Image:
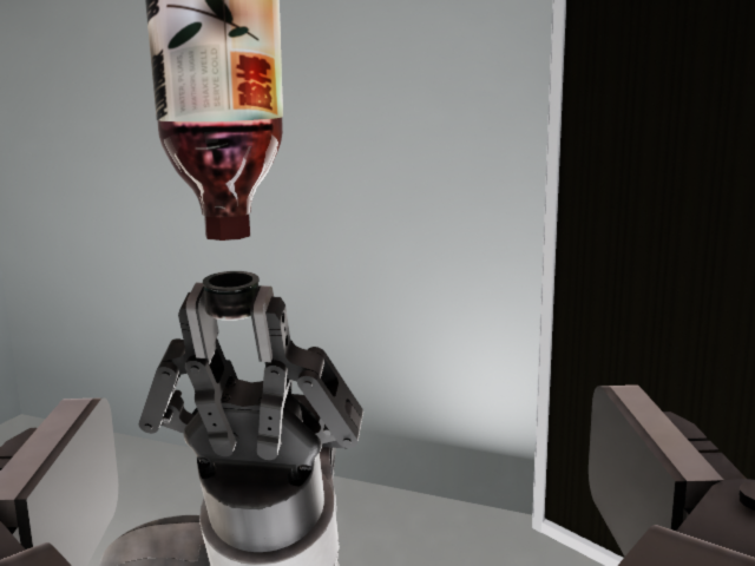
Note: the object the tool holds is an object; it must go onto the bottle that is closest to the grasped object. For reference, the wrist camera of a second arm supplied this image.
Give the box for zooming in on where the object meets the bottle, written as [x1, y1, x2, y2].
[160, 220, 280, 340]
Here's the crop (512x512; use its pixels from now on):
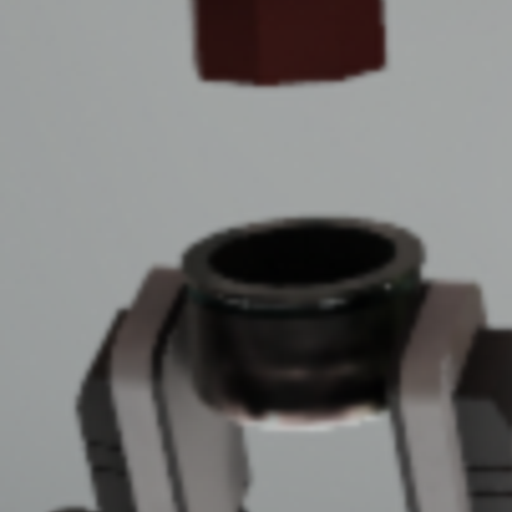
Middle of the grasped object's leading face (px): (302,255)
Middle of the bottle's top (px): (290,67)
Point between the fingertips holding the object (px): (303,358)
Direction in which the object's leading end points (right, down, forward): [0.00, -0.94, -0.34]
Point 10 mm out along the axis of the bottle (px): (295,147)

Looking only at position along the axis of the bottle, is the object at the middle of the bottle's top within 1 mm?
No
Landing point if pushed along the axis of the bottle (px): (291,67)
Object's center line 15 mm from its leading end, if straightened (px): (310,372)

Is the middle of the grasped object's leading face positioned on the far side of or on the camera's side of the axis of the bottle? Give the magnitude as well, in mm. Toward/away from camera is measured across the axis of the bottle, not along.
Unclear from this view: probably between 11.0 mm to the camera's side and 3.0 mm to the far side. A closer look or another angle would help.

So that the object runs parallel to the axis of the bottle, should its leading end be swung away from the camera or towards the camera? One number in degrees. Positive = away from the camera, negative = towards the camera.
4.8

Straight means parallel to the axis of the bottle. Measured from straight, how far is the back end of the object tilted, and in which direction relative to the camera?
4.8°, away from the camera
